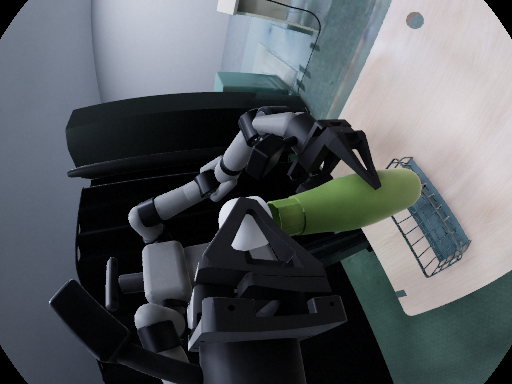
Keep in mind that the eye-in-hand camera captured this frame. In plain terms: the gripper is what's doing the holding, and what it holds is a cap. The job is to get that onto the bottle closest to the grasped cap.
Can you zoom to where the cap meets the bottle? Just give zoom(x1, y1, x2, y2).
zoom(200, 170, 300, 270)
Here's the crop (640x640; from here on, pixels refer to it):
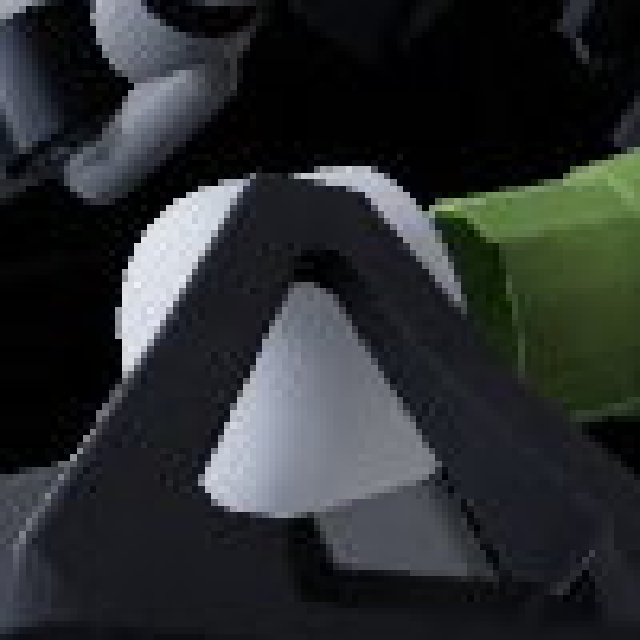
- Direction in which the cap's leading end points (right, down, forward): [0.81, -0.09, 0.58]
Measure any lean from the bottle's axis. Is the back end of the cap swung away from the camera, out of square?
No
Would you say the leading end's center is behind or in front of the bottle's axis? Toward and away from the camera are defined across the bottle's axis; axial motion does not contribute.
In front
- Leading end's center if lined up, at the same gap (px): (340, 351)
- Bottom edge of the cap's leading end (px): (402, 484)
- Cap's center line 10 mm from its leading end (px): (306, 340)
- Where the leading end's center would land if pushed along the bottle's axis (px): (496, 300)
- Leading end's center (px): (368, 327)
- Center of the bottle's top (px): (462, 325)
